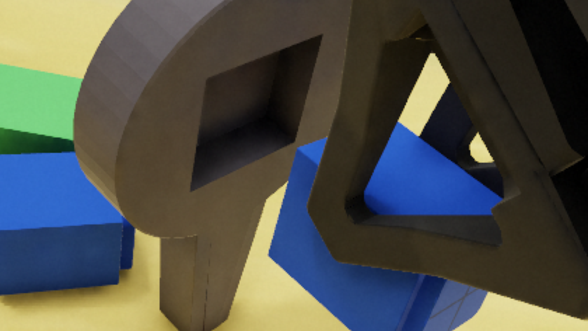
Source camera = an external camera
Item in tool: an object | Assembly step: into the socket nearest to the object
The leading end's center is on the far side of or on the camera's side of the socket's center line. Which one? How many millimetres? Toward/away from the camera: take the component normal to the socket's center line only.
Camera's side, 0.9 mm

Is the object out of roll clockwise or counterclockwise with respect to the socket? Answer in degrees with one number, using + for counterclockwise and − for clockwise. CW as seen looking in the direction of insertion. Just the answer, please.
-7

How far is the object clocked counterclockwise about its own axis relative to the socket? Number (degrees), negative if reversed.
-7

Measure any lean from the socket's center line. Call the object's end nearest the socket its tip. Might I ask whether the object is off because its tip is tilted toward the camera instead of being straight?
No

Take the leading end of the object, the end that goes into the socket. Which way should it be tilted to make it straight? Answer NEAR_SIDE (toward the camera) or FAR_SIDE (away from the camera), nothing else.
NEAR_SIDE

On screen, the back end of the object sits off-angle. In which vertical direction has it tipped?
Up

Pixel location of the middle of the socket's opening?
(255, 113)

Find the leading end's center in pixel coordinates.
(329, 185)

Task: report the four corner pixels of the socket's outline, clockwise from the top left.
(206, 78), (323, 33), (294, 142), (189, 192)

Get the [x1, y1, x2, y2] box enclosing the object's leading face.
[266, 114, 390, 256]

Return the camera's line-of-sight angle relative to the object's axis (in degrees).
62°

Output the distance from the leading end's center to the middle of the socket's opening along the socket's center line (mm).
28.2 mm

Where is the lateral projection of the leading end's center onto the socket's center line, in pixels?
(332, 183)

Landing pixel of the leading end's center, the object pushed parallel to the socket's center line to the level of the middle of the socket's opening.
(252, 115)
